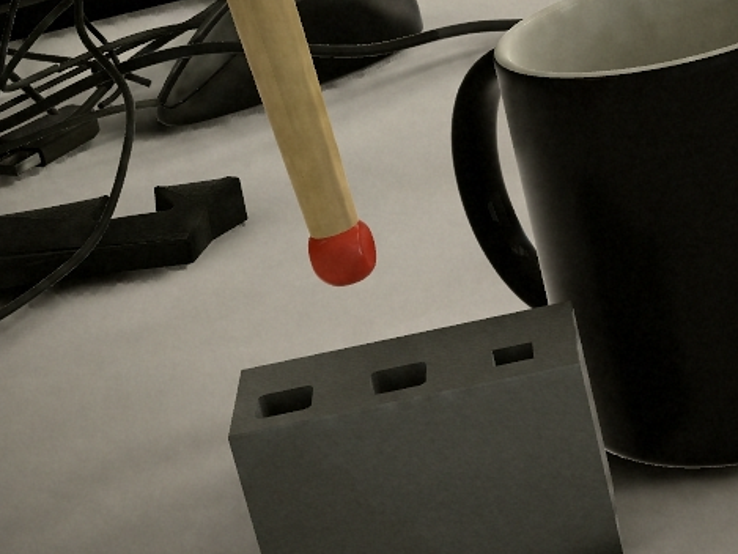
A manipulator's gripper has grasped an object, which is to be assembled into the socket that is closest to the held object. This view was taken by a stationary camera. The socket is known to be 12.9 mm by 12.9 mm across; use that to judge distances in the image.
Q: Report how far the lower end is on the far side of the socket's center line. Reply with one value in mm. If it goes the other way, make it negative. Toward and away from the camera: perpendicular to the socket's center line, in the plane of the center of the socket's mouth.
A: -6.4
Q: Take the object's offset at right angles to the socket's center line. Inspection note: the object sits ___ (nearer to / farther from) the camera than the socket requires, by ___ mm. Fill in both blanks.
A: Nearer to, 6.4 mm
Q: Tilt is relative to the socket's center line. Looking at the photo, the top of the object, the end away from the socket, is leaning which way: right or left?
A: left
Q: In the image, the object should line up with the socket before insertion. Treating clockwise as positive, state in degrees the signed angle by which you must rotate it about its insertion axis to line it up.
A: -11°
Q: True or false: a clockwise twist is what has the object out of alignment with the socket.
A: True
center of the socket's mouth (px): (397,378)
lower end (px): (351,278)
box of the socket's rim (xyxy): [368, 360, 426, 396]
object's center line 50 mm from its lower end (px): (280,62)
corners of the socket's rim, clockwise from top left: (370,372), (426,360), (426,384), (368,396)
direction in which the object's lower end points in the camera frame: [0.29, 0.90, 0.33]
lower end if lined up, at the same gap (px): (368,263)
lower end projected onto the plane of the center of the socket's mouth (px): (381,394)
